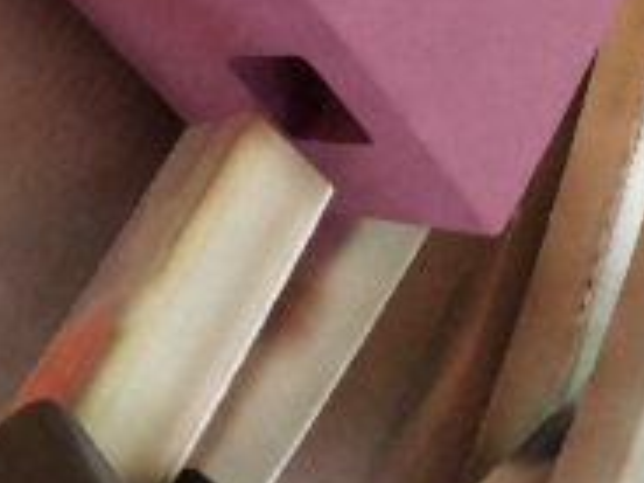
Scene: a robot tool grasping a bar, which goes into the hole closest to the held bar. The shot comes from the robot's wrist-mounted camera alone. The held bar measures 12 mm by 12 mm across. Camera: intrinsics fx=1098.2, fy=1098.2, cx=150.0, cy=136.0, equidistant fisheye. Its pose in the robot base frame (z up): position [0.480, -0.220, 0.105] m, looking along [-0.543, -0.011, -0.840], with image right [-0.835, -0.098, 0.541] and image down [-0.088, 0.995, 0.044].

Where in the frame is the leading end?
(258, 160)

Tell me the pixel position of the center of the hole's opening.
(297, 100)

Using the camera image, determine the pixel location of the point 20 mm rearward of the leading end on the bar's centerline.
(158, 331)

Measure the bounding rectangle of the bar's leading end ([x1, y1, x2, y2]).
[181, 110, 338, 203]

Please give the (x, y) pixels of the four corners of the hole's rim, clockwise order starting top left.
(219, 56), (303, 55), (378, 146), (292, 139)

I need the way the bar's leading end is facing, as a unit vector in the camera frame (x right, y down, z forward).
[0.49, -0.76, 0.43]

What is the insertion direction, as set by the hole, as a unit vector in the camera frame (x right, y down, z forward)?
[0.56, -0.76, 0.32]

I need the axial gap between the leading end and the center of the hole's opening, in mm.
6

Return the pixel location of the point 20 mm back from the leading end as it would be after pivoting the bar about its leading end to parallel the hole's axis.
(142, 328)

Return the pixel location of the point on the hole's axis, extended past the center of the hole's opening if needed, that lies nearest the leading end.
(263, 151)

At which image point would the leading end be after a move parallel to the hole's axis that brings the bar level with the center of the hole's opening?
(292, 110)

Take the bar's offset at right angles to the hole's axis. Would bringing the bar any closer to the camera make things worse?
No

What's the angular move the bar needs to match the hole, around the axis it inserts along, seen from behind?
7.2 degrees clockwise

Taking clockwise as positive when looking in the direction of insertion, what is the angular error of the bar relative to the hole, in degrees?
-7.2°

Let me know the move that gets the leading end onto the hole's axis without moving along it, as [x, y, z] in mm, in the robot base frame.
[1.2, -0.9, 2.2]

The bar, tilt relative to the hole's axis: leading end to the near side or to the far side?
far side

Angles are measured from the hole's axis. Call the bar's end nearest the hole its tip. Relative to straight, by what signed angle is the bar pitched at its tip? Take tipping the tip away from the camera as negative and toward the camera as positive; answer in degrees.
-6.6°

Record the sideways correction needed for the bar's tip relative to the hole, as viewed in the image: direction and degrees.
Right, 3.8°

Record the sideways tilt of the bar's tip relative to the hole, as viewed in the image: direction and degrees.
Left, 3.8°

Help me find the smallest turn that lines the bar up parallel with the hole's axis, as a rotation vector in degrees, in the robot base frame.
[-6, 4, 0]

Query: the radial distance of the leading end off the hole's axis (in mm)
3
